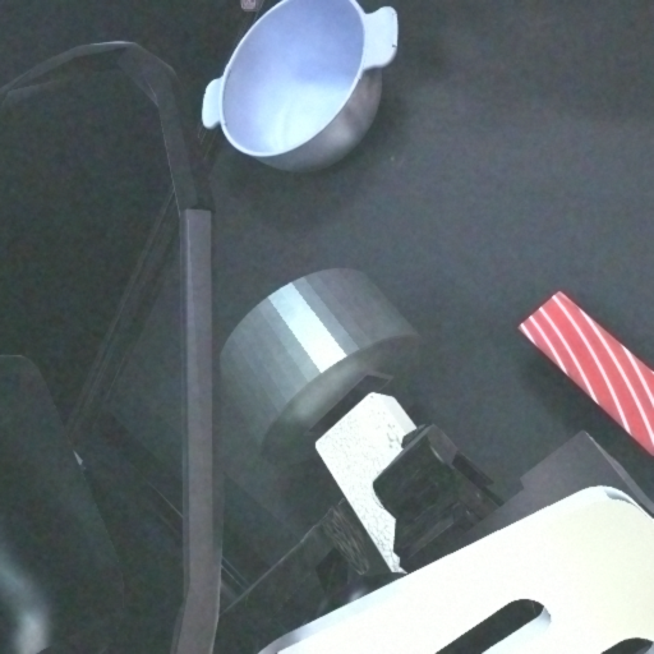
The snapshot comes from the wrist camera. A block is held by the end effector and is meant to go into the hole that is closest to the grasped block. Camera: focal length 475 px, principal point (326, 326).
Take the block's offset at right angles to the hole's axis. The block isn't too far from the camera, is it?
No, it isn't.
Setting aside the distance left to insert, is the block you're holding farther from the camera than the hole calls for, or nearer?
Nearer
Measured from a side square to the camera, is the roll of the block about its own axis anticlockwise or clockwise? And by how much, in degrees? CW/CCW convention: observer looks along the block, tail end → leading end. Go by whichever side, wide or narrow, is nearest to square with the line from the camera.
20 degrees anticlockwise
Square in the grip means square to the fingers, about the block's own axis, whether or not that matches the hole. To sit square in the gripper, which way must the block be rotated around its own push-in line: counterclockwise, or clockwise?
It must be rotated counterclockwise, by 4 degrees.
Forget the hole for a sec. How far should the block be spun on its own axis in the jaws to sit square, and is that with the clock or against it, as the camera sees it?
4 degrees against the clock
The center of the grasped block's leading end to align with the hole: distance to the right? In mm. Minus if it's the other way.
2.2
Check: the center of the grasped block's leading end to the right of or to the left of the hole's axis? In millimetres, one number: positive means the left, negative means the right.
2.2
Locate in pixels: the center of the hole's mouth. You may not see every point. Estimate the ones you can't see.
(349, 405)
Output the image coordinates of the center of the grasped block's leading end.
(353, 418)
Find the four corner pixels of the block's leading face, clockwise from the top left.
(312, 443), (371, 389), (392, 394), (336, 443)
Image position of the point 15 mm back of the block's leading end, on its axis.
(372, 446)
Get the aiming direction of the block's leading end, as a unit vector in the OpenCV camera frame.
[-0.52, -0.70, 0.49]
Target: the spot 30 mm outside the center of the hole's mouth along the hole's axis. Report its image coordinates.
(387, 458)
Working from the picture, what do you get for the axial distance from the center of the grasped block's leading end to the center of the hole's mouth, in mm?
8.2
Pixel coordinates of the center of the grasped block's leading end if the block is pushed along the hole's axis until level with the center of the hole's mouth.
(343, 404)
